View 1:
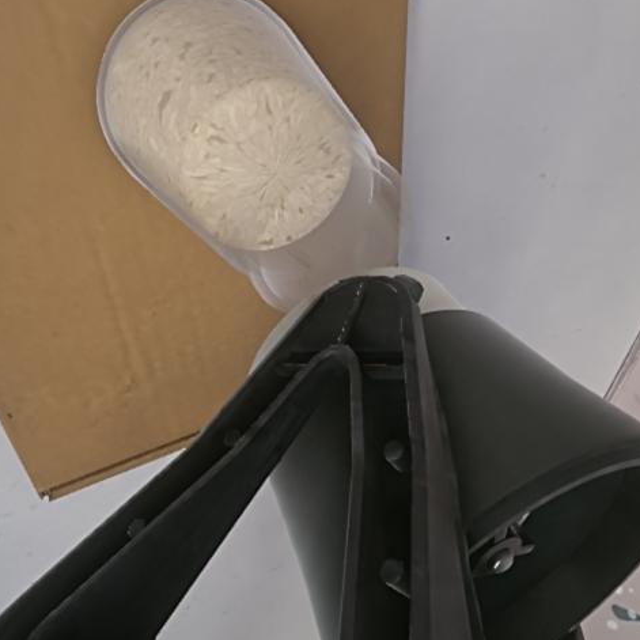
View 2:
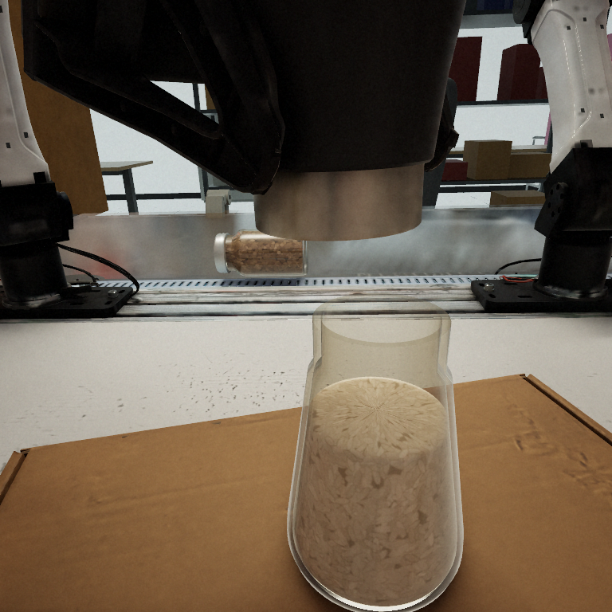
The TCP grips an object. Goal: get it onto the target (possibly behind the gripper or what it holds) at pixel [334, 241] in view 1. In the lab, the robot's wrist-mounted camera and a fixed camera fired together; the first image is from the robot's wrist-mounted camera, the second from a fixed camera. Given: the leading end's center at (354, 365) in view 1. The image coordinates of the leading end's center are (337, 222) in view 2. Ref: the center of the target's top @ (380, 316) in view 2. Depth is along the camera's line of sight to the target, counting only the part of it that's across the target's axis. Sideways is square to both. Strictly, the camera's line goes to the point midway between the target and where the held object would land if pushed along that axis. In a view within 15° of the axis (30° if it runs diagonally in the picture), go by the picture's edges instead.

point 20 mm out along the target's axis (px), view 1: (380, 291)
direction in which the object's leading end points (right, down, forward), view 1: [-0.48, -0.61, 0.64]
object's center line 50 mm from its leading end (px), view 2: (333, 19)
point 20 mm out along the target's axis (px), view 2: (382, 249)
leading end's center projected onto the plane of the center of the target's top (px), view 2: (337, 308)
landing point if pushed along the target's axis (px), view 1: (298, 291)

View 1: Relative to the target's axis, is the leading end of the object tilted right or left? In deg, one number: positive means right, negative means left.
1

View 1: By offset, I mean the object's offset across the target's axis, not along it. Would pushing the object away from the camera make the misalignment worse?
Yes

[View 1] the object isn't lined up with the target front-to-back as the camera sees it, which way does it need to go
forward, toward the camera

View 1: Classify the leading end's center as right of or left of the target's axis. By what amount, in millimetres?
left, 13.3 mm

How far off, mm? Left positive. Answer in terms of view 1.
13.3 mm
